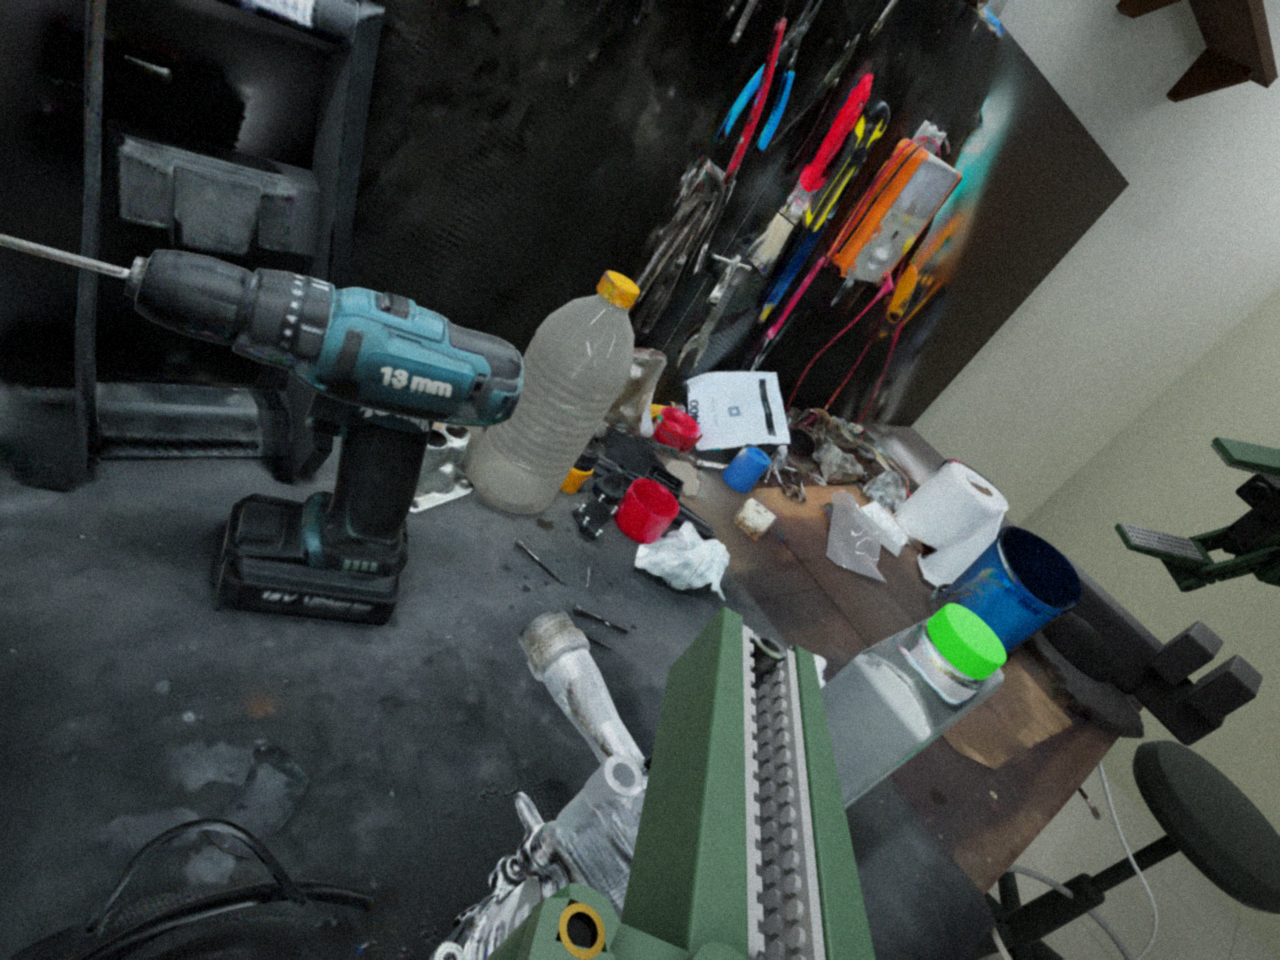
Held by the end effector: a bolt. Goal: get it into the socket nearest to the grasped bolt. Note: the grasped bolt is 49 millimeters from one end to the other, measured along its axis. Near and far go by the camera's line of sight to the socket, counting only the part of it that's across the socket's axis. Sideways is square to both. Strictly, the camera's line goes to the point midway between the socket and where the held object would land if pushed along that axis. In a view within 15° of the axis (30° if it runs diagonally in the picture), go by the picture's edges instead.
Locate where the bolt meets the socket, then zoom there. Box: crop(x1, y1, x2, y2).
crop(570, 740, 690, 860)
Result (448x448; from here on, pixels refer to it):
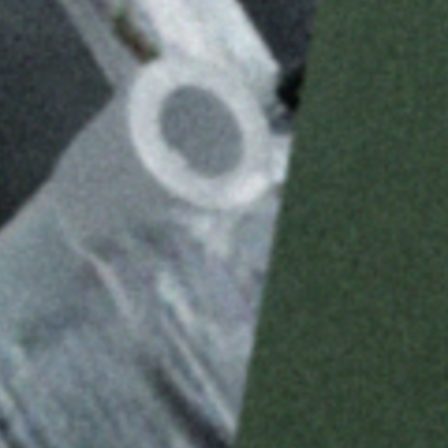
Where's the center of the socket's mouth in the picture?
(202, 129)
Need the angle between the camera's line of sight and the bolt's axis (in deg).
46°
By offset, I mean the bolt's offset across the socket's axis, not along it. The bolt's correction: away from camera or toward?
Away from the camera.
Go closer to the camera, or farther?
Farther.
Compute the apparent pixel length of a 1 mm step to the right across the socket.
15.0
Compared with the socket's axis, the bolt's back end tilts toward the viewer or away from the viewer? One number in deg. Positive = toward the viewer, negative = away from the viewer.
-2
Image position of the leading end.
(307, 109)
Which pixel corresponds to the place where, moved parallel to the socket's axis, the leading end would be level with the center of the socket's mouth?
(216, 203)
